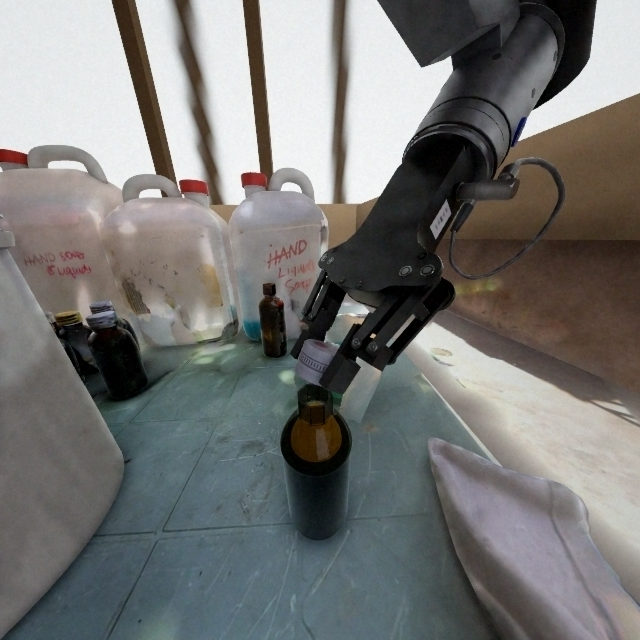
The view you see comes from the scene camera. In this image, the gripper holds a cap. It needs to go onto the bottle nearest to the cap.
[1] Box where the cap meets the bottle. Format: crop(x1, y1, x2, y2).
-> crop(270, 310, 370, 410)
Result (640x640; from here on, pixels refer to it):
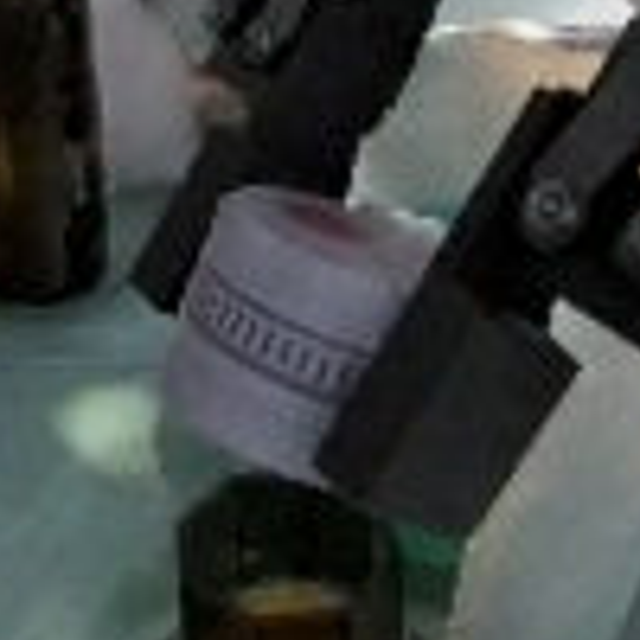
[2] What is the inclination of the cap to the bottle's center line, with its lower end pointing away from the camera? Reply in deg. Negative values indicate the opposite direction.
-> -14
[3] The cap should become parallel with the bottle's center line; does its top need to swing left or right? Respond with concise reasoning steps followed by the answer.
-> Lower end at [298, 415]
10 mm back along its center line: [333, 321]
If it were straight, that would be at [295, 327]
The difference has a component of 38.6 px right
At about 10.48 px/mm, that's 38.6 / 10.48 = 3.7 mm
Its top leans asin(3.7 / 10) = 22° that way, so its lower end points left
Final answer: left
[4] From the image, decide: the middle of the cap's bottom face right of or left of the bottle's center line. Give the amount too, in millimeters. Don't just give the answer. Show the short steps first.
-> Lower end at [298, 415], bottle at [288, 539]
Gap along the axis ≈ 14.2 mm
Pushed straight on, it lands at [301, 532]
Its miss has a component of 13.7 px right
Scale that way ≈ 9.93 px/mm
Offset = 13.7 / 9.93 = 1.4 mm
Final answer: right, 1.4 mm
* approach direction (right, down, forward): [0.02, 0.93, 0.37]
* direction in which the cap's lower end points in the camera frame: [-0.34, 0.93, 0.11]
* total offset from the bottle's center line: 1.6 mm
